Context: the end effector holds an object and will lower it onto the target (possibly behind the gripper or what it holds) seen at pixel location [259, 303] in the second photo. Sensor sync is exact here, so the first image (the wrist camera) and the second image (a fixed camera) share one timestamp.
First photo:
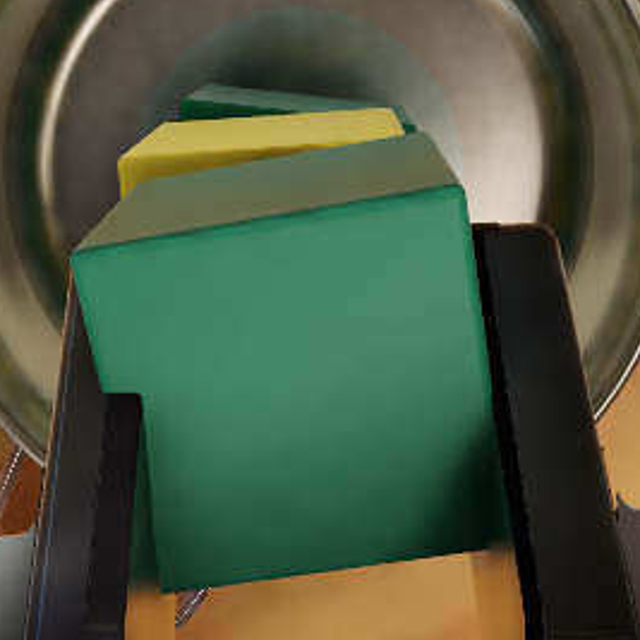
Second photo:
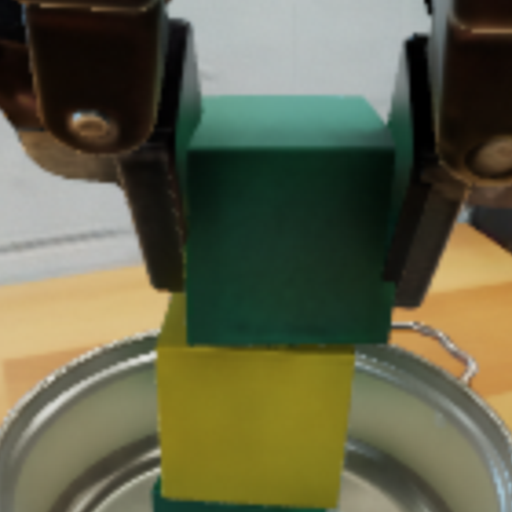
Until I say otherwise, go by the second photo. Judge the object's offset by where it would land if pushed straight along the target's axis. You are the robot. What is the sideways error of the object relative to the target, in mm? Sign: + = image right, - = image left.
+3.3 mm
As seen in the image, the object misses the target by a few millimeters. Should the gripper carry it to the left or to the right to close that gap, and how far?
To the left, 3.3 mm
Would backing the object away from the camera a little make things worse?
No
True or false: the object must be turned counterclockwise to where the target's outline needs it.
False
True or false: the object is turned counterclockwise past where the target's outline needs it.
True
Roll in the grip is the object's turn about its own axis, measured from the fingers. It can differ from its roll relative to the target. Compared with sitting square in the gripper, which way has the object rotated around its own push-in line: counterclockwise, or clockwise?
It has rotated counterclockwise, by 7 degrees.
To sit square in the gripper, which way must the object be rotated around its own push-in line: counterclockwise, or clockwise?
It must be rotated clockwise, by 7 degrees.
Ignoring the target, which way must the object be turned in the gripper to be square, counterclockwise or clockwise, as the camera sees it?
It must be turned clockwise in the gripper.
